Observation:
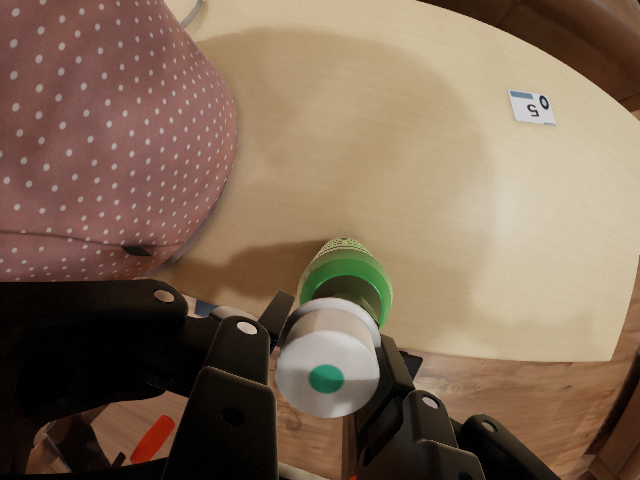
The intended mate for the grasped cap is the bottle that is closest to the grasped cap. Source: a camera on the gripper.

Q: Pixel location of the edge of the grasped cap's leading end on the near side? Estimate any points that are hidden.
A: (331, 296)
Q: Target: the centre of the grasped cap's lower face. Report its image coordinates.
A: (329, 344)
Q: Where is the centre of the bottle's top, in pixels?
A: (346, 334)
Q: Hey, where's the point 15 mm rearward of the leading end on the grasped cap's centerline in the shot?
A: (327, 365)
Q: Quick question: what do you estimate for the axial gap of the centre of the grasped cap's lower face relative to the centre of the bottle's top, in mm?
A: 19.5
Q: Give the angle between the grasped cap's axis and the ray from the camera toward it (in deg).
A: 25
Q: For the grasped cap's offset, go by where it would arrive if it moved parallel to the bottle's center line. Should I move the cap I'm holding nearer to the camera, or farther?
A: I should move it farther.
